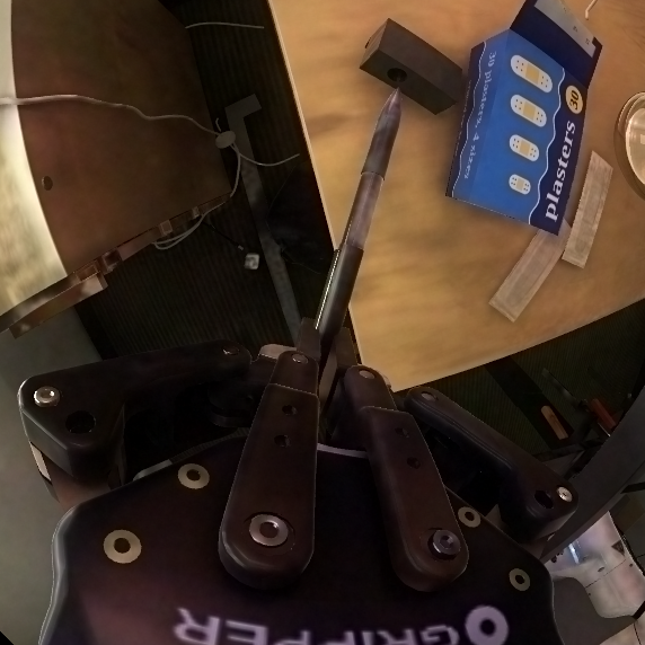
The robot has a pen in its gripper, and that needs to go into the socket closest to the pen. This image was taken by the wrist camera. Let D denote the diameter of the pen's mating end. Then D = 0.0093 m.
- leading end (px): (398, 88)
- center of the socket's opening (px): (397, 75)
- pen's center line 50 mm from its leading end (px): (372, 175)
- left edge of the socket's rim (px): (387, 72)
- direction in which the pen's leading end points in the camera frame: [0.28, -0.96, -0.03]
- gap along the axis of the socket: 8.7 mm
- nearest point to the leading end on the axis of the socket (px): (394, 86)
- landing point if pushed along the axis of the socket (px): (401, 76)

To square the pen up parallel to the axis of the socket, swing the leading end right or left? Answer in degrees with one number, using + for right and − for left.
-1

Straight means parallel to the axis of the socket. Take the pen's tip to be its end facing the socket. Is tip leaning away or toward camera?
toward

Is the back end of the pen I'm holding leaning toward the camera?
No.
